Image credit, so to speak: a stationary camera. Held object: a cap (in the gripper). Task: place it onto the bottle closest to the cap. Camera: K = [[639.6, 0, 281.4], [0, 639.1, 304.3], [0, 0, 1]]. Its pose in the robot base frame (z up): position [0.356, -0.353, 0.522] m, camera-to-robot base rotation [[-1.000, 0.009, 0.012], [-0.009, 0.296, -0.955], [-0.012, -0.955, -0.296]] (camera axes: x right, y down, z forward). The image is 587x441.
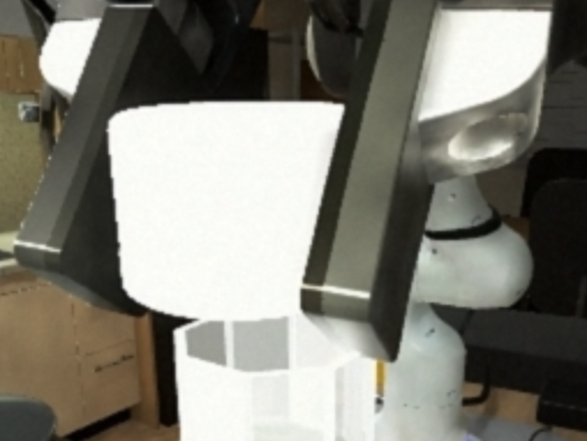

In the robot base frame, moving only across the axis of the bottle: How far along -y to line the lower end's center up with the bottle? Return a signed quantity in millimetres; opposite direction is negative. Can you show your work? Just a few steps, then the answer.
Move right ≈ 3.5 mm, along [-1.00, -0.05, 0.00]
Move to the far side ≈ -6.5 mm, along [0.05, -1.00, 0.00]
y: 3.5 × -0.05 + -6.5 × -1.0 = 6.3 mm
Answer: -6.3
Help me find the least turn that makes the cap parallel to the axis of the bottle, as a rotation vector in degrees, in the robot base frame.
[7, -1, 0]
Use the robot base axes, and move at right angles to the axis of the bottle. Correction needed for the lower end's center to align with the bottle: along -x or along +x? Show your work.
Move right ≈ 3.5 mm, along [-1.00, -0.05, 0.00]
Move to the far side ≈ -6.5 mm, along [0.05, -1.00, 0.00]
x: 3.5 × -1.0 + -6.5 × 0.05 = -3.8 mm
Answer: -x
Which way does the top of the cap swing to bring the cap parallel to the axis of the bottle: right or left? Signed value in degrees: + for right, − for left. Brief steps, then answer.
Lower end at (243, 277)
20 mm back along its center line: (235, 125)
If it were straight, that would be at (239, 124)
The difference has a component of 3.0 px left
At about 8.08 px/mm, that's 3.0 / 8.08 = 0.4 mm
Its top leans asin(0.4 / 20) = 1° that way, so its lower end points right
Answer: 1
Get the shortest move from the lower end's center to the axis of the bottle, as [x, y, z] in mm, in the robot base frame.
[-3.9, 6.3, 0.0]
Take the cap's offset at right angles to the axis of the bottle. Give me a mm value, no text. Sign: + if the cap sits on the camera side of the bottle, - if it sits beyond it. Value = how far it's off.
-6.5
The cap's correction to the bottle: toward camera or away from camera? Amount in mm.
Toward camera, 6.5 mm.
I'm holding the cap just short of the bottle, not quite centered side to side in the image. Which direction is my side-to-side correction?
Rightward.
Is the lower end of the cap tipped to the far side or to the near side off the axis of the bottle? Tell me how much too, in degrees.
Far side, 7 degrees
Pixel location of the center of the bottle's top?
(272, 335)
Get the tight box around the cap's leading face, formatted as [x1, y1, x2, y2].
[124, 241, 361, 329]
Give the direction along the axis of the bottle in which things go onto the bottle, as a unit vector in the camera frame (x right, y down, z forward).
[0.01, 0.96, 0.30]
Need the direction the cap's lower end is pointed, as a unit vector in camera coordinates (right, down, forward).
[0.03, 0.91, 0.41]
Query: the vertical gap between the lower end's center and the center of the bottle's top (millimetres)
6.1 mm
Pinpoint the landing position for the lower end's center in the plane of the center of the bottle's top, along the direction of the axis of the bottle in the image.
(245, 320)
